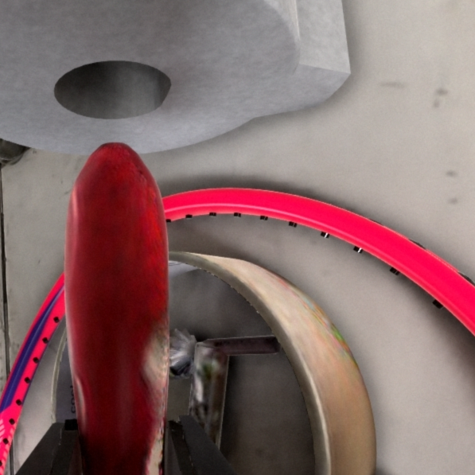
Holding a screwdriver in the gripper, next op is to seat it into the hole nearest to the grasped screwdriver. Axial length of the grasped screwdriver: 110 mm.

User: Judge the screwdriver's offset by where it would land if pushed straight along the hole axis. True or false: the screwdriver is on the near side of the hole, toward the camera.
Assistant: True
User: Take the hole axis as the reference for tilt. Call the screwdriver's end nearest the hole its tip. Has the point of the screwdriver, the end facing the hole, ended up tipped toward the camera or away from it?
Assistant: Toward the camera
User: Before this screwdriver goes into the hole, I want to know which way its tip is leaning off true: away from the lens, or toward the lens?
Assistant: Toward the lens
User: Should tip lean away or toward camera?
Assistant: away
